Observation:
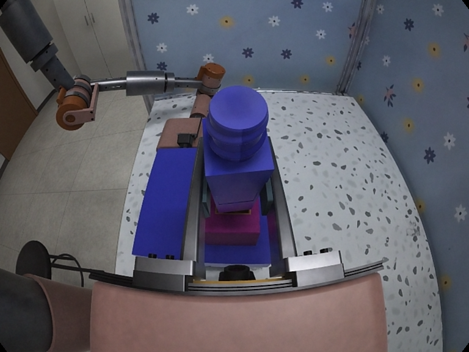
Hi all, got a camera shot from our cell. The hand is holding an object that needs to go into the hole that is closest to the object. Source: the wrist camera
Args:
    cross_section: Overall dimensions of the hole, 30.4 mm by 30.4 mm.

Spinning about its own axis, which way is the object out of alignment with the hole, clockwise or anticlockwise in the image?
It's out anticlockwise.

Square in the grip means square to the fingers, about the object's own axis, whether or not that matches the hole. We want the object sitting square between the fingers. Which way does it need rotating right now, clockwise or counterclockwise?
It needs rotating clockwise, by 5°.

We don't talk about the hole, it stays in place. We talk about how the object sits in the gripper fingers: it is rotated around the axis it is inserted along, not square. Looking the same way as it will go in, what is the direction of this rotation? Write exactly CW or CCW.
CCW

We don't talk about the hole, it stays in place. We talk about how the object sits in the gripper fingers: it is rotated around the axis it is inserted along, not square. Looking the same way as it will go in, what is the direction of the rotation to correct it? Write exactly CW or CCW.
CW

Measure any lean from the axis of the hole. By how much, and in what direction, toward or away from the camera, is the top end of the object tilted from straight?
14° toward the camera

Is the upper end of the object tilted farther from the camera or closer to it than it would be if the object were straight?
closer

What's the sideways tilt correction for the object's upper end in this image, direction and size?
Left, 2°

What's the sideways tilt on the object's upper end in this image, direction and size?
Right, 2°

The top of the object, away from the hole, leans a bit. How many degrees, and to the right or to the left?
2° to the right
